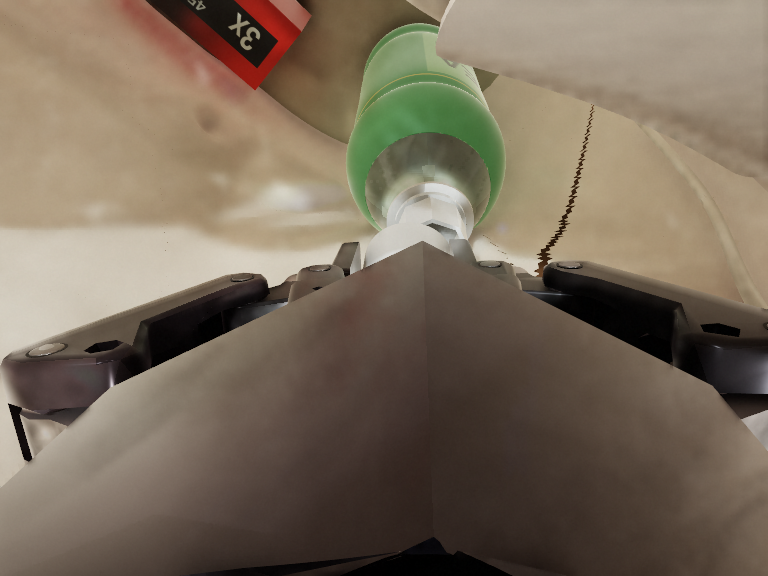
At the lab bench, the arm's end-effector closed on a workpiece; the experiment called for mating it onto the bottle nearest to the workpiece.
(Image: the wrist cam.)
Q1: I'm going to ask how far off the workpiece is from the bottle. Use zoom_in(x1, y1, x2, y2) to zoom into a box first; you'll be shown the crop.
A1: zoom_in(290, 190, 480, 380)
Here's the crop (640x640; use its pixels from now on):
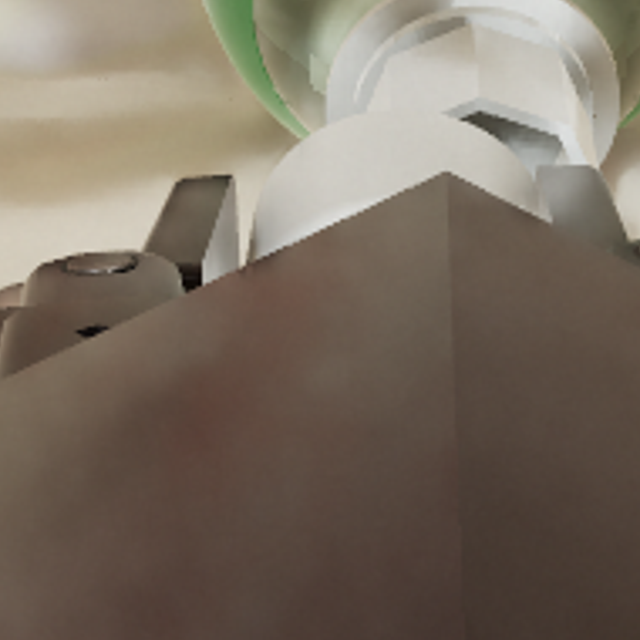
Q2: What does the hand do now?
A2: Tilt the workpiece's back end 4° away from the camera, pivoting on its leading end. Shift the workpiece 8 mm right and 2 mm toward the camera. Then slide it straight on.
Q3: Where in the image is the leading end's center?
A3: (400, 244)
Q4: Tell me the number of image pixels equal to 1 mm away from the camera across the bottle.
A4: 8.3
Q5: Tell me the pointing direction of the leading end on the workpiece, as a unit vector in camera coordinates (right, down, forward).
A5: [0.05, -0.55, 0.84]
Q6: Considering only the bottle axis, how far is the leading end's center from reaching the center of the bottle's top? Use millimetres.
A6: 4 mm
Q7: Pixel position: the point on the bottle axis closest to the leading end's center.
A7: (481, 226)
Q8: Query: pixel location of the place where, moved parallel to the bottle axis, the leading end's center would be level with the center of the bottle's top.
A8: (400, 223)
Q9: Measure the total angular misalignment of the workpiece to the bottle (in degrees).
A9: 4°
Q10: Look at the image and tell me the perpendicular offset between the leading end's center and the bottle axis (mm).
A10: 8 mm
